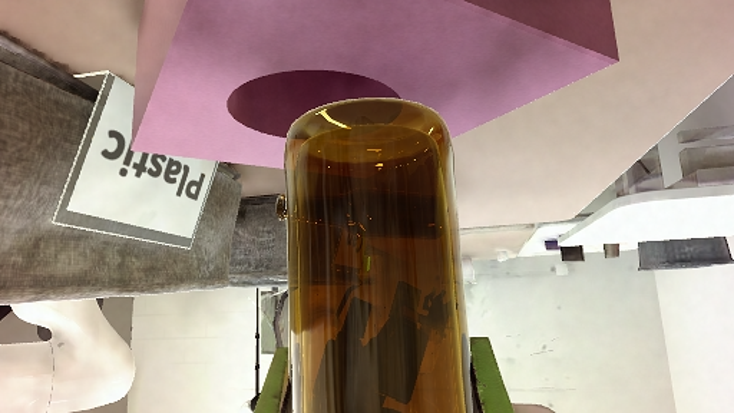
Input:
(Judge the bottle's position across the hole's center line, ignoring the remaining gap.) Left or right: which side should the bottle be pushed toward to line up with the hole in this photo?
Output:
left

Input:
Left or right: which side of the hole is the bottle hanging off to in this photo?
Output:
right

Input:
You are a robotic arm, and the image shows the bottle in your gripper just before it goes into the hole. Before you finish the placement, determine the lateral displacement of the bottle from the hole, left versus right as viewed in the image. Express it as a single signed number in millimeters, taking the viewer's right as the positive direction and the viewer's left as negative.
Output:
+16.6 mm

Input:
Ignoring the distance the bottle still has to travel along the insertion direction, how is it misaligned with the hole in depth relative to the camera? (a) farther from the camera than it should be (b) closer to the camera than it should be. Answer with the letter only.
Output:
b

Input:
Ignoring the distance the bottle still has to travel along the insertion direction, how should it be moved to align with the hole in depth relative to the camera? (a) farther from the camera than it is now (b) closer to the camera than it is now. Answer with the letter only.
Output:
a
